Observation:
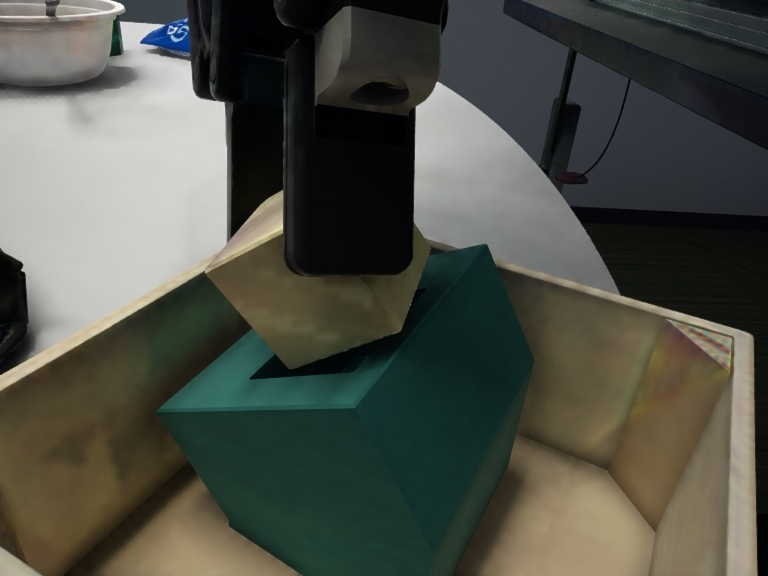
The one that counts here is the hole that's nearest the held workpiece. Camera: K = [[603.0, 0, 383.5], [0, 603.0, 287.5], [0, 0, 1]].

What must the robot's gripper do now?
Tilt the held workpiece's back end 10° right and 3° farther from the camera, pivoting on its leading end. Roll it 11° clockwise, as seen from its back end. Shift the held workpiece 7 mm left and 6 mm farther from the camera. Then slide it straight in.

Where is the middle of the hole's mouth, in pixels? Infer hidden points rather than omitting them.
[338, 333]

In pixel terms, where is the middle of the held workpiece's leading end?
[363, 308]

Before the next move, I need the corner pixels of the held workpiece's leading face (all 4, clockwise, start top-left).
[334, 290], [433, 248], [402, 332], [289, 372]

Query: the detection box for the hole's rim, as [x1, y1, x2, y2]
[247, 287, 427, 379]

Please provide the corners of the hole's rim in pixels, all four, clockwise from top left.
[247, 379], [327, 304], [427, 287], [353, 372]

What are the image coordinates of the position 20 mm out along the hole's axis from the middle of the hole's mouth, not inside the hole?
[297, 256]

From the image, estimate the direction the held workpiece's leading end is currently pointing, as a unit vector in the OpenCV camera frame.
[0.55, 0.74, 0.38]

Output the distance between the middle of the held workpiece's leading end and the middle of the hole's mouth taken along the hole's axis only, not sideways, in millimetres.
5 mm

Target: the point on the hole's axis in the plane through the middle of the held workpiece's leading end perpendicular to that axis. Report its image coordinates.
[329, 315]
